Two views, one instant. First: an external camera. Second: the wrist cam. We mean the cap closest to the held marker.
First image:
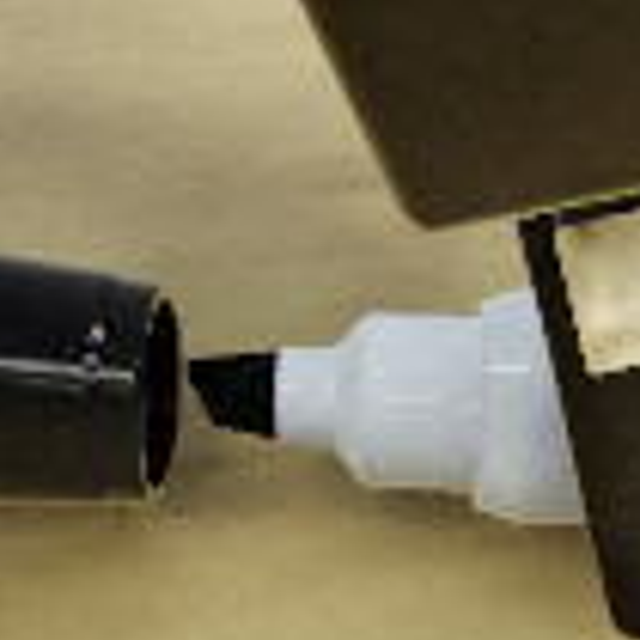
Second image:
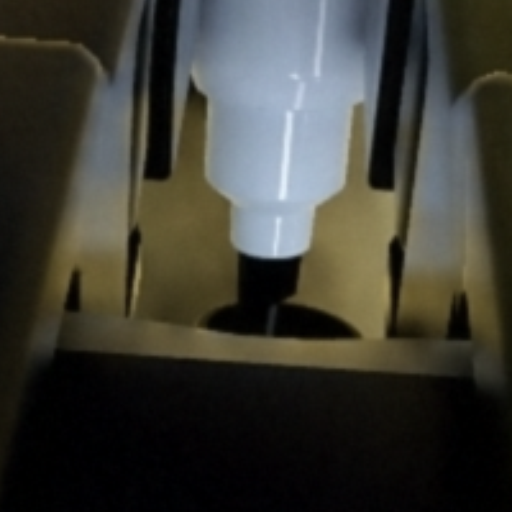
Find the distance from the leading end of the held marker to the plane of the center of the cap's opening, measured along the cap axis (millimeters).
1.0 mm
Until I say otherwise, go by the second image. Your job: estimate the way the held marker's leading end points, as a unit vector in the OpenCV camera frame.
[-0.08, 0.98, 0.17]
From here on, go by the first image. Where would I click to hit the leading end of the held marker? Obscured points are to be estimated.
(183, 382)
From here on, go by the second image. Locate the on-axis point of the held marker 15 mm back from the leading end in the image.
(266, 152)
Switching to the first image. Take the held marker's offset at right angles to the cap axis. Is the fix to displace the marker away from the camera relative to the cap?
No
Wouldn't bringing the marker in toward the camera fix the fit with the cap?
Yes
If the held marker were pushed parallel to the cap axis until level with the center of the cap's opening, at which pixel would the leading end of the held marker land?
(168, 380)
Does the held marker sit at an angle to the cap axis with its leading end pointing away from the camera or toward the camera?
Toward
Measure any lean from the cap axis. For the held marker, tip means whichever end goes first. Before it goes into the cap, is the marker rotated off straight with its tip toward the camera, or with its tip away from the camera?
It's rotated with its tip toward the camera.
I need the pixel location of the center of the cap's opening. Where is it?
(161, 394)
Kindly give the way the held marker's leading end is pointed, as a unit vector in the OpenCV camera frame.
[-0.99, -0.03, -0.12]
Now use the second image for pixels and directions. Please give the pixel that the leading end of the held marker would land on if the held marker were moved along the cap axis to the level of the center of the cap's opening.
(253, 328)
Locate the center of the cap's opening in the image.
(281, 333)
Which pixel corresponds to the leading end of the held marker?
(255, 317)
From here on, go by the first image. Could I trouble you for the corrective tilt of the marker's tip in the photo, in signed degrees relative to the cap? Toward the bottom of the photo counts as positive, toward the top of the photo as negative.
-3°
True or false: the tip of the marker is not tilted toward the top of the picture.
True
